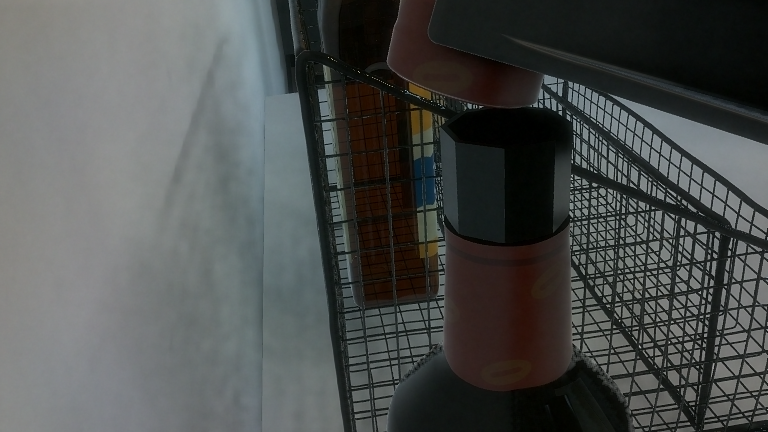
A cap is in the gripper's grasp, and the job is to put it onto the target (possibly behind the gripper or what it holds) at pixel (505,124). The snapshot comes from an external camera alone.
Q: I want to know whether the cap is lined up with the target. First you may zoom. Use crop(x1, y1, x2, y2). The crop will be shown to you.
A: crop(320, 0, 660, 340)
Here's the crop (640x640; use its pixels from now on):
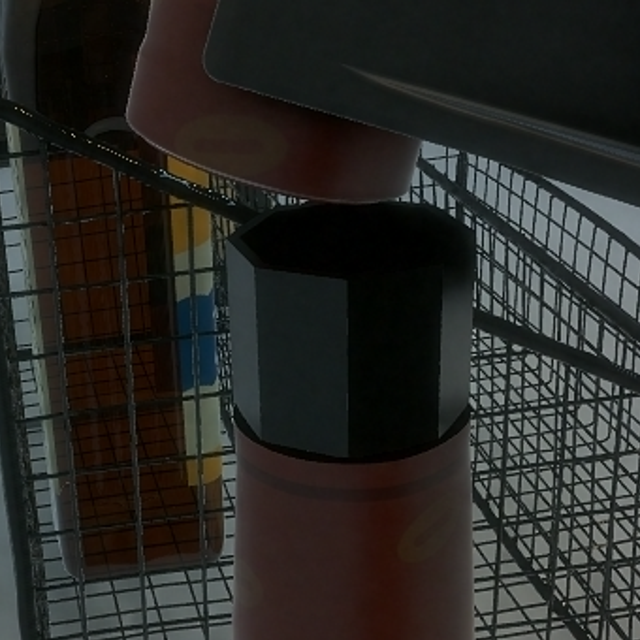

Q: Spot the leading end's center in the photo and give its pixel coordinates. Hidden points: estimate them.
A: [262, 161]

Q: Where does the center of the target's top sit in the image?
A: [348, 234]

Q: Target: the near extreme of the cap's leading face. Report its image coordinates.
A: [261, 198]

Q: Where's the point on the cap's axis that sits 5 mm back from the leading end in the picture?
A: [275, 117]

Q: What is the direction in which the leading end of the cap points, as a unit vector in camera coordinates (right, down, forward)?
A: [-0.23, 0.88, 0.41]

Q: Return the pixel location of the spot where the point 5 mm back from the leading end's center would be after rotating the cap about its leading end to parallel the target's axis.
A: [260, 116]

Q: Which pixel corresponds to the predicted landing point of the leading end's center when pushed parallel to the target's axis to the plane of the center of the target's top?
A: [265, 231]

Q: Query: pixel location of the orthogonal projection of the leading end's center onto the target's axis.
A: [348, 163]

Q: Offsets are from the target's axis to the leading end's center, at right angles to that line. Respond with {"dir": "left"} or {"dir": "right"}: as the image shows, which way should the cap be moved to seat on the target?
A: {"dir": "right"}

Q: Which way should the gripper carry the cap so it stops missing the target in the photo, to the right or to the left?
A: It should carry it to the right.

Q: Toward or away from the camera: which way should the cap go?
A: Toward the camera

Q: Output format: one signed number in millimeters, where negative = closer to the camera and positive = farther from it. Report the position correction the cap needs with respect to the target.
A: -2.2

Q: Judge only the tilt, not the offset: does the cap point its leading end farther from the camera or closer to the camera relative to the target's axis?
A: closer

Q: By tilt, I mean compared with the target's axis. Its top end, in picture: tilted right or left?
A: right
